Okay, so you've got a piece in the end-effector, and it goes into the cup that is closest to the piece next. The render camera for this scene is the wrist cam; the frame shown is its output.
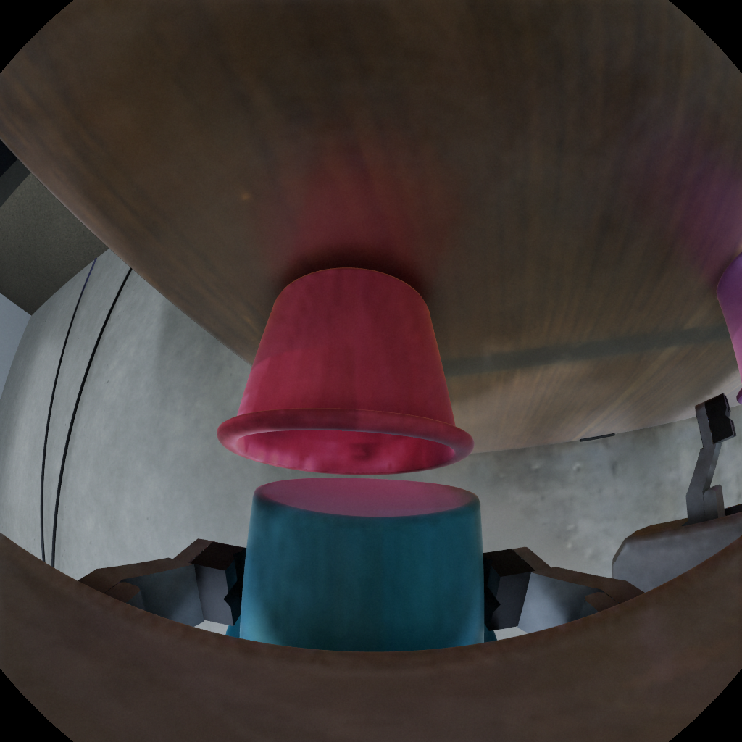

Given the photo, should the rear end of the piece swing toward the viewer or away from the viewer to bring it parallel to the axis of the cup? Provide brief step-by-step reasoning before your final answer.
If it were straight, the piece would be seen about 85° from end-on
It's seen about 100° from end-on
Its rear end leans 100 - 85 = 15° away from the viewer, so its leading end points toward the viewer
Answer: Toward

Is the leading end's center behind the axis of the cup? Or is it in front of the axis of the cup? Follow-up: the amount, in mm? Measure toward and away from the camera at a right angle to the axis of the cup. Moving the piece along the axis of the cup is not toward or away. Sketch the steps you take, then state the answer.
Leading end at (366, 491), cup at (344, 459)
Gap along the axis ≈ 9.4 mm
Pushed straight in, it lands at (367, 455)
Its miss has a component of 4.1 px toward the viewer
Scale that way ≈ 0.67 px/mm
Offset = 4.1 / 0.67 = 6.1 mm
Answer: In front, 6.1 mm

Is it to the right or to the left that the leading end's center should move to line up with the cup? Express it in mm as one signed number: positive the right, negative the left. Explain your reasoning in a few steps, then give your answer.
Leading end at (366, 491), cup at (344, 459)
Gap along the axis ≈ 9.4 mm
Pushed straight in, it lands at (367, 455)
Its miss has a component of 22.9 px to the right
Scale that way ≈ 3.71 px/mm
Offset = 22.9 / 3.71 = 6.2 mm
Answer: -6.2

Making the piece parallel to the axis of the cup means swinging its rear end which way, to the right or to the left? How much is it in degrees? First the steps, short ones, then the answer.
Leading end at (366, 491)
30 mm back along its center line: (363, 595)
If it were straight, that would be at (365, 605)
The difference has a component of 0.9 px to the left
At about 3.9 px/mm, that's 0.9 / 3.9 = 0.2 mm
Its rear end leans asin(0.2 / 30) = 0° that way
Answer: 0 degrees
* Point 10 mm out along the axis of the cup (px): (343, 494)
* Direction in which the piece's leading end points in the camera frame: [0.03, -0.98, 0.20]
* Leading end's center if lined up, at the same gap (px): (343, 492)
